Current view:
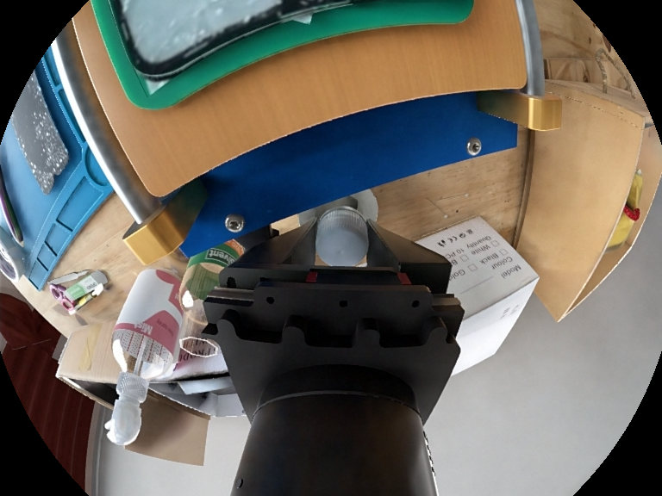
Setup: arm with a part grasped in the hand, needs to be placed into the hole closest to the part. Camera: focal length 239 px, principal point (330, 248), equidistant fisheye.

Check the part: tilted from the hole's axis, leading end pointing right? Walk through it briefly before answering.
Leading end at (342, 227)
20 mm back along its center line: (342, 245)
If it were straight, that would be at (349, 245)
The difference has a component of 6.9 px left
At about 1.69 px/mm, that's 6.9 / 1.69 = 4.1 mm
Its rear end leans asin(4.1 / 20) = 12° that way, so its leading end points right
Answer: Yes
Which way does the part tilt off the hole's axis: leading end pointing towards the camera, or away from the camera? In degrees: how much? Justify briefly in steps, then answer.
Leading end at (342, 227)
20 mm back along its center line: (342, 245)
If it were straight, that would be at (349, 245)
The difference has a component of 2.2 px towards the camera
At about 1.29 px/mm, that's 2.2 / 1.29 = 1.7 mm
Its rear end leans asin(1.7 / 20) = 5° that way, so its leading end points away from the camera
Answer: 5 deg away
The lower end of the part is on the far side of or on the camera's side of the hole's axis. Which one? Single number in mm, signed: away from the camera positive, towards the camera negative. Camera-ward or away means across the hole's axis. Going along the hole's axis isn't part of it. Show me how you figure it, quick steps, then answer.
Leading end at (342, 227), hole at (339, 216)
Gap along the axis ≈ 8.6 mm
Pushed straight in, it lands at (339, 220)
Its miss has a component of 3.5 px away from the camera
Scale that way ≈ 1.22 px/mm
Offset = 3.5 / 1.22 = 2.9 mm
Answer: 2.9
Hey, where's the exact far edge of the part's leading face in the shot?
(349, 245)
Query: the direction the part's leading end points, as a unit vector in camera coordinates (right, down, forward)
[0.05, -0.61, 0.79]
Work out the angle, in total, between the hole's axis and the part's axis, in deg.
13
